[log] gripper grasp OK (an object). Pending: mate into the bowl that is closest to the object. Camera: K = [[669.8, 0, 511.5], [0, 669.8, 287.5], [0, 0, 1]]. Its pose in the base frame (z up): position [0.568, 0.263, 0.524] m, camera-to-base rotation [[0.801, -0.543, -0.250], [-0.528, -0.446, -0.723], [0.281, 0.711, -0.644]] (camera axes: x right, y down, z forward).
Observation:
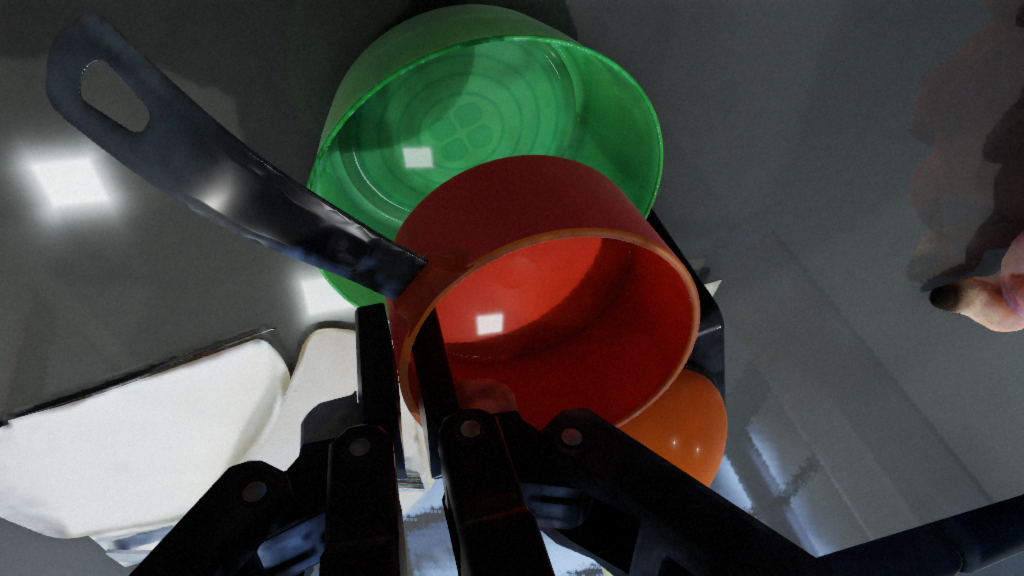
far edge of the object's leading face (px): (539, 341)
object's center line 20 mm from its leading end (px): (528, 312)
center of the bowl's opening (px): (492, 211)
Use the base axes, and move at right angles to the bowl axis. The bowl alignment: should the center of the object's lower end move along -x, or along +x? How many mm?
2.8 mm -x
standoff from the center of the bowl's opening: 37.0 mm
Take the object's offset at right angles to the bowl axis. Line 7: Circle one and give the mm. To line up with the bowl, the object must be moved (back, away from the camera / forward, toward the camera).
Back, away from the camera, 14.4 mm
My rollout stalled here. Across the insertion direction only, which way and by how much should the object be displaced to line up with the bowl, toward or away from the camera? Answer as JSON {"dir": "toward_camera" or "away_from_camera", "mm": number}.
{"dir": "away_from_camera", "mm": 14.4}
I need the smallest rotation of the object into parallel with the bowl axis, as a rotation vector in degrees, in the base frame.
[6, -3, 0]
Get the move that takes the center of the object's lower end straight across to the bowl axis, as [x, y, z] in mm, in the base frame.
[-2.8, -14.2, 0.0]
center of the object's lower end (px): (507, 264)
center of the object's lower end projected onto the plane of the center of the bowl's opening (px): (474, 181)
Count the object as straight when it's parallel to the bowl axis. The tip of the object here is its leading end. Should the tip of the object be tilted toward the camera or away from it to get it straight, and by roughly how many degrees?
Toward the camera, 7°
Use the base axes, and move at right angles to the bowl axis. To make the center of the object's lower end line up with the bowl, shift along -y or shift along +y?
-y
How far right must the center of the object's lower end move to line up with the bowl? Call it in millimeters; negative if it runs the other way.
1.8
